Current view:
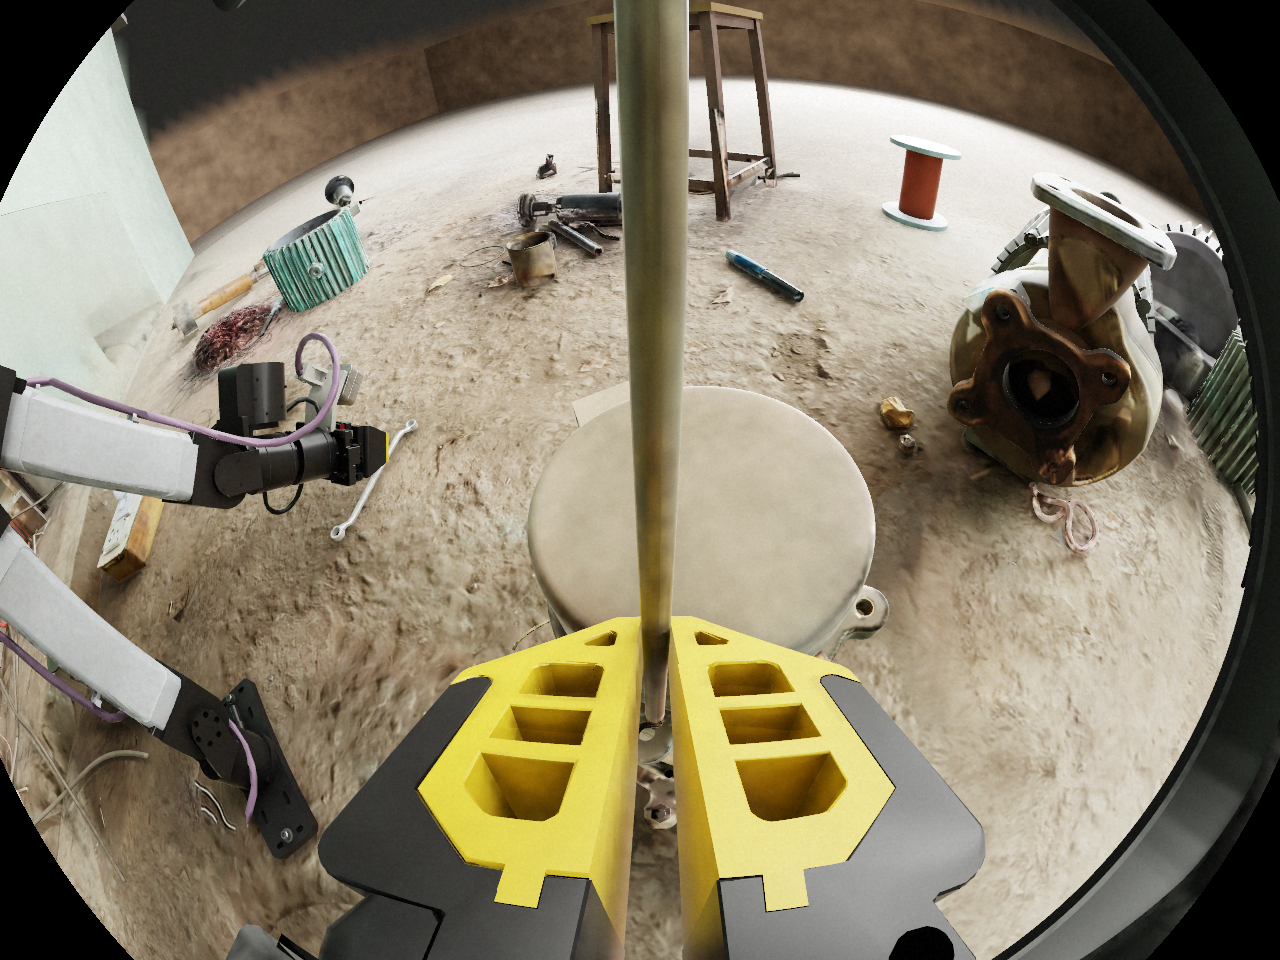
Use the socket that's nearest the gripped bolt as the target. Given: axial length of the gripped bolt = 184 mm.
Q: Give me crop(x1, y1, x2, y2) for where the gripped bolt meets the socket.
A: crop(600, 650, 700, 750)
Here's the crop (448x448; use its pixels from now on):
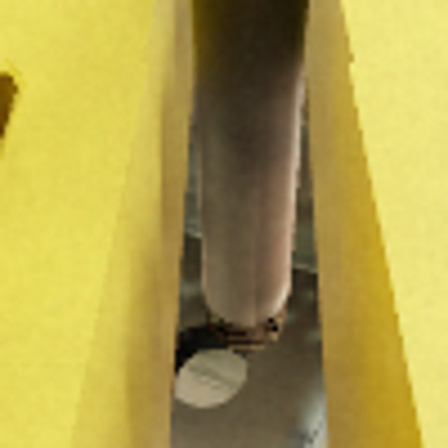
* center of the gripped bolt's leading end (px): [245, 318]
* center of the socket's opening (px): [204, 365]
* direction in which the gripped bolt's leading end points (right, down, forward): [0.02, 0.70, 0.72]
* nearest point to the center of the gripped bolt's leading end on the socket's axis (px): [194, 349]
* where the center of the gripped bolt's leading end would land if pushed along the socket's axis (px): [252, 335]

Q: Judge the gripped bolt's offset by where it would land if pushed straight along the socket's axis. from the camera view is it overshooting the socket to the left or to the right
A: to the right

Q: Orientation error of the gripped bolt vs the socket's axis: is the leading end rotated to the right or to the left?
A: left

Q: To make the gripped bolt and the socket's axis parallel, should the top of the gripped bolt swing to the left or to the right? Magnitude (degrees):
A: left, 4 degrees

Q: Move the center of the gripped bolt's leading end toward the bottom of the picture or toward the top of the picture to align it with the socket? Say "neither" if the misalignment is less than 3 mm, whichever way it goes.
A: neither

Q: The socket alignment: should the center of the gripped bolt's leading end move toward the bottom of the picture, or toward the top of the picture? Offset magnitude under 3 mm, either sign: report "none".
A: none

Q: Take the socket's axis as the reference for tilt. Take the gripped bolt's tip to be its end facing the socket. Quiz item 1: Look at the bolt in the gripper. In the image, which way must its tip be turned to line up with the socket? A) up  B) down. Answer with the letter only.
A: A

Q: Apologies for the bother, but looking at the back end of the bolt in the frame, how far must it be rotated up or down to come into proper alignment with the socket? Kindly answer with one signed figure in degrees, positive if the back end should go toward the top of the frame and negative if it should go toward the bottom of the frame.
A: -5°
